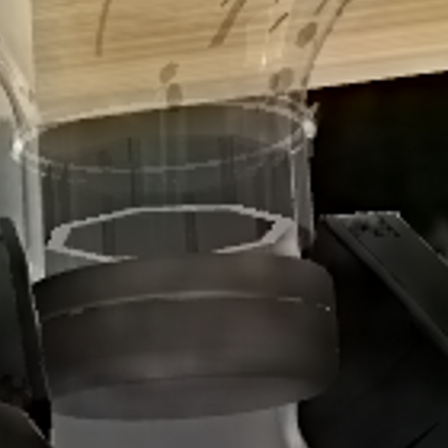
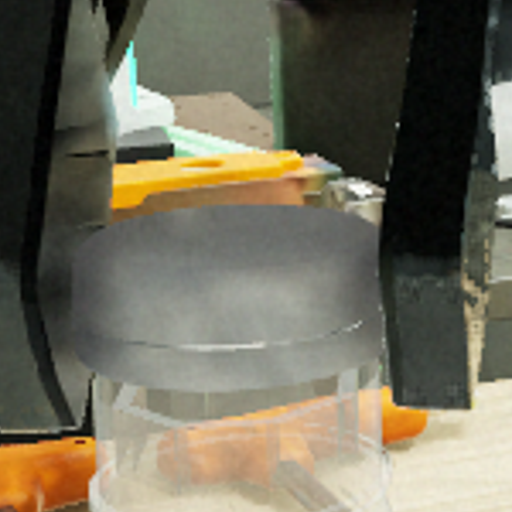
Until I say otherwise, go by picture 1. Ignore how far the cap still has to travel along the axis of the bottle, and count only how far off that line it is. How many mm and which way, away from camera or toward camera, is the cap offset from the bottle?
1.5 mm away from the camera.
